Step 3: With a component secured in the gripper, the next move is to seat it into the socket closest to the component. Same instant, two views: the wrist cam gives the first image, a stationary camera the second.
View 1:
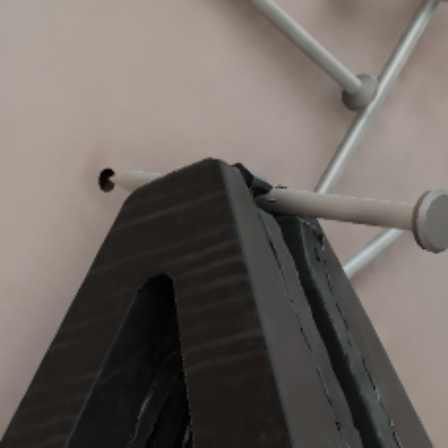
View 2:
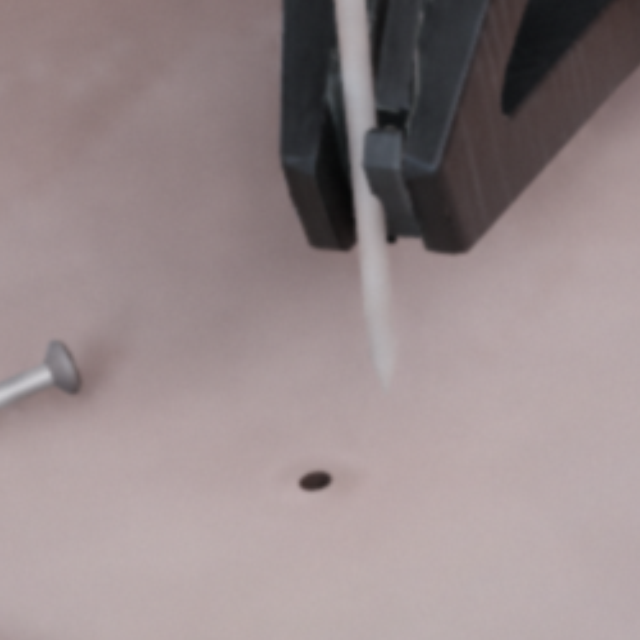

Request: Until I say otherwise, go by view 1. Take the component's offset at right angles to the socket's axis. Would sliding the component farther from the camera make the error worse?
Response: No
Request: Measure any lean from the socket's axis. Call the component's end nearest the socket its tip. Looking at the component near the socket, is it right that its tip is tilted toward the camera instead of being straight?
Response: No
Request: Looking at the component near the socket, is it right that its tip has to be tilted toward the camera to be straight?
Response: Yes
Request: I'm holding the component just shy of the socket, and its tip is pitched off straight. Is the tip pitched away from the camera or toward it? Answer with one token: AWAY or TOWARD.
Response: AWAY
